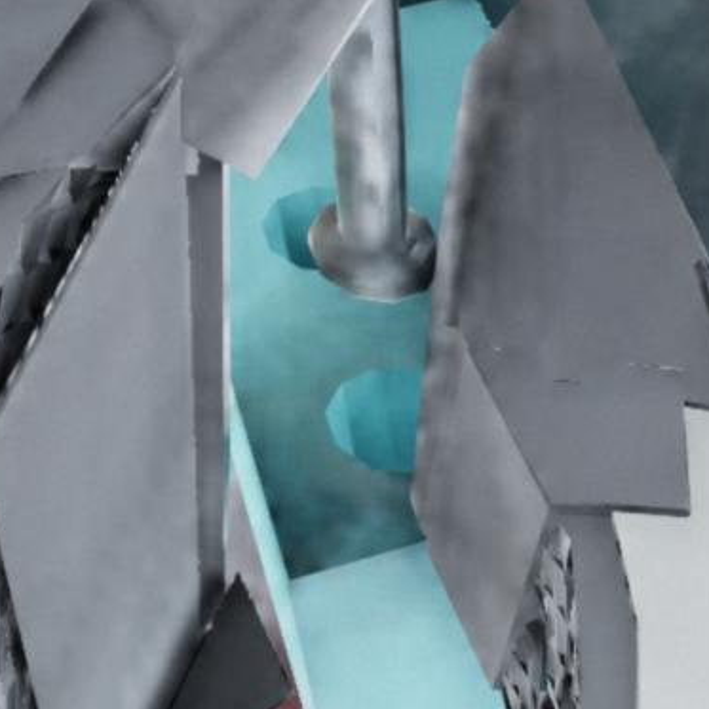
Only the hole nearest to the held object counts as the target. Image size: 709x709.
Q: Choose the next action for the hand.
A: Tilt the held object's rear end 4° to the left, pivoting on its leading end. Then slide it straight in.
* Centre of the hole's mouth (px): (398, 419)
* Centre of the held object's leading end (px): (375, 259)
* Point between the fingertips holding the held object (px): (384, 62)
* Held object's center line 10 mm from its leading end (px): (367, 125)
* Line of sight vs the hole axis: 43°
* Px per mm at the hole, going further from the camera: 12.0
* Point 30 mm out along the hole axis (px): (340, 28)
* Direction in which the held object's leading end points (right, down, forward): [0.01, 0.75, 0.66]
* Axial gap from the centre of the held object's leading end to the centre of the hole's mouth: 13.6 mm
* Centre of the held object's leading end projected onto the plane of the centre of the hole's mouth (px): (399, 419)
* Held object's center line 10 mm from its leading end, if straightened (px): (355, 124)
